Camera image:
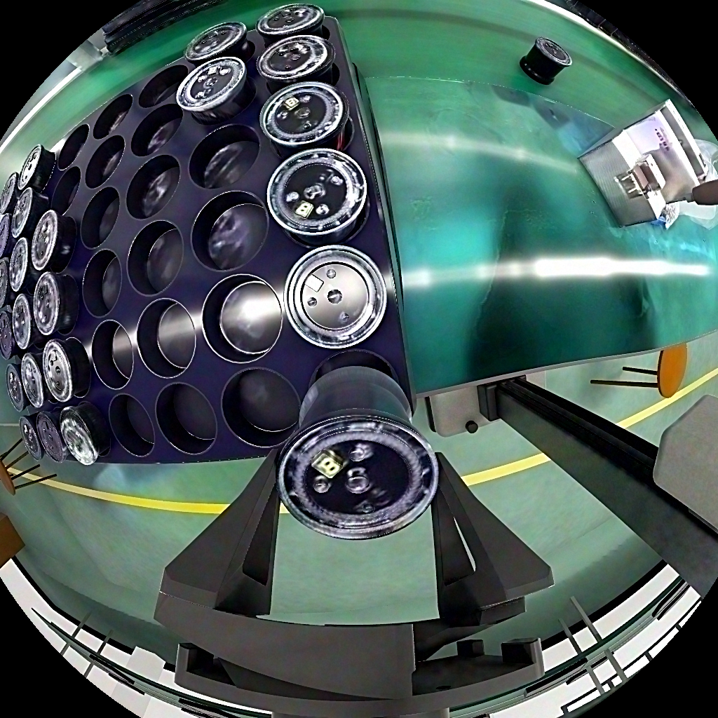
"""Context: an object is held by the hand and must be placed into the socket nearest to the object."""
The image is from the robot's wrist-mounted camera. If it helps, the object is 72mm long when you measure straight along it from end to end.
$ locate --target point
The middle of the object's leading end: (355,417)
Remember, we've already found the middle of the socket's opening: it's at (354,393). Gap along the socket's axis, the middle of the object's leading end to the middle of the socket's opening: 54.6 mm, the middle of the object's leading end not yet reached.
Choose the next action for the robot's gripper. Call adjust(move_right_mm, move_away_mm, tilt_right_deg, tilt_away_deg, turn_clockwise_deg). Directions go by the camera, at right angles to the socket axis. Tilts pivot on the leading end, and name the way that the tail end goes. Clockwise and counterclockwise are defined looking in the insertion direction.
adjust(-0.4, 0.4, 0, -4, 0)
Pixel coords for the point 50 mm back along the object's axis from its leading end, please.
(356,460)
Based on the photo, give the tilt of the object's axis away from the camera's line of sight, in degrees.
26°
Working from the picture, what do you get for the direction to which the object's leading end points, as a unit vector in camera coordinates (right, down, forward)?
[-0.03, -0.24, 0.97]
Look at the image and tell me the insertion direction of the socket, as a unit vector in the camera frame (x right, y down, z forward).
[-0.02, -0.18, 0.98]
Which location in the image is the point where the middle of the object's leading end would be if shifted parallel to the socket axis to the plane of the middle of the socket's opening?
(354,393)
